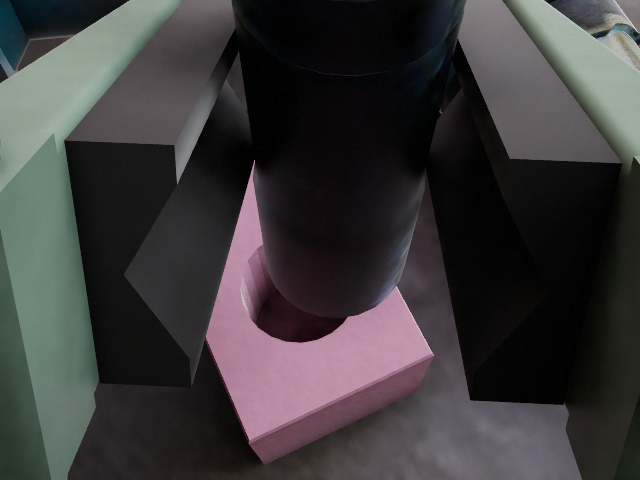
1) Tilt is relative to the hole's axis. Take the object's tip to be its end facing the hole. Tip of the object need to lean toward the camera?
No
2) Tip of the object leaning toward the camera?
Yes
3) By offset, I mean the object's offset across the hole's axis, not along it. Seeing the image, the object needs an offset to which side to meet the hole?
The left
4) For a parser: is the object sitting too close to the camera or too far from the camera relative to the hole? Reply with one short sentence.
It is too close to the camera.
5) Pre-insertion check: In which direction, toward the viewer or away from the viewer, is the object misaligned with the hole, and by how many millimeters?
Toward the viewer, 5.7 mm
